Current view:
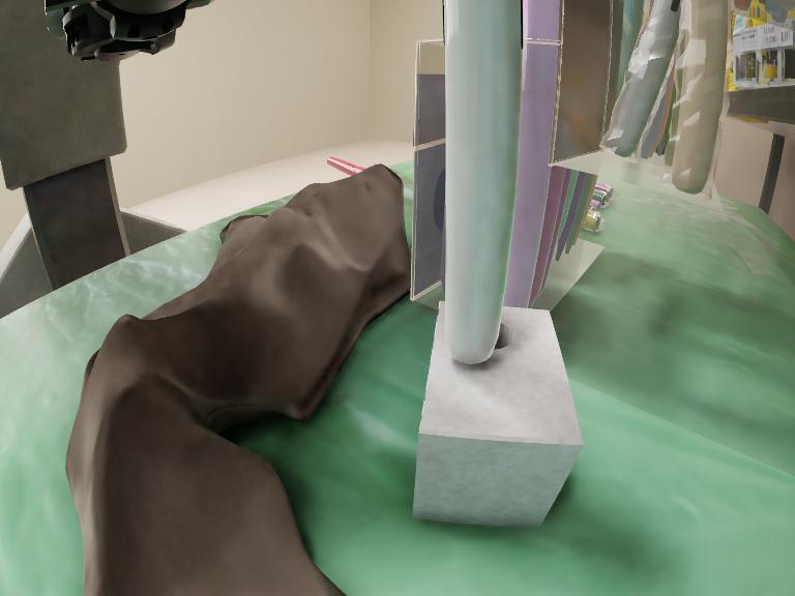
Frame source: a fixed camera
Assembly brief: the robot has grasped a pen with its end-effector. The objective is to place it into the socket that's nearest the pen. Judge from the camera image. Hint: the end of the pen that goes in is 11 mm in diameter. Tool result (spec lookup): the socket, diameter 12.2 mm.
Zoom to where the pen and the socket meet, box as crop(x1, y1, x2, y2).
crop(330, 210, 600, 480)
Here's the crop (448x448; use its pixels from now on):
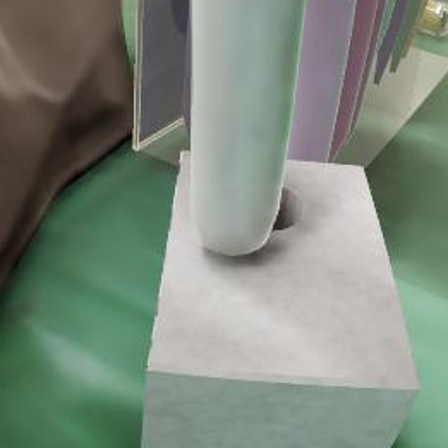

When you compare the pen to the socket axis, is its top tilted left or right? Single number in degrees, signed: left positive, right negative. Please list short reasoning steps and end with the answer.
Bottom at [231, 239]
20 mm back along its center line: [242, 96]
If it were straight, that would be at [249, 94]
The difference has a component of 6.2 px left
At about 9.1 px/mm, that's 6.2 / 9.1 = 0.7 mm
Its top leans asin(0.7 / 20) = 2° that way, so its bottom points right
Answer: 2

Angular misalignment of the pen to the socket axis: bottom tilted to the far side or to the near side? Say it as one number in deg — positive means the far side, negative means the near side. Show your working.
If it were straight, the pen would be seen about 53° from end-on
It's seen about 51° from end-on
Its top leans 53 - 51 = 2° to the near side, so its bottom points to the far side
Answer: 2

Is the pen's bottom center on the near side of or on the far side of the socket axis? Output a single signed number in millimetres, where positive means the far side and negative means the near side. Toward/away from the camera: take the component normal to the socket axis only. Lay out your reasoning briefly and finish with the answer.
Bottom at [231, 239], socket at [260, 204]
Gap along the axis ≈ 1.4 mm
Pushed straight in, it lands at [229, 248]
Its miss has a component of 47.6 px to the near side
Scale that way ≈ 4.42 px/mm
Offset = 47.6 / 4.42 = 10.8 mm
Answer: -10.8
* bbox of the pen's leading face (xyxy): [194, 217, 267, 263]
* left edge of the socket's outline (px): [217, 198]
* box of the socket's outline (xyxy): [217, 180, 303, 231]
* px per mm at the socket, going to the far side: 4.0
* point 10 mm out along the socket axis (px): [270, 142]
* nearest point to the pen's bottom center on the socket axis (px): [262, 196]
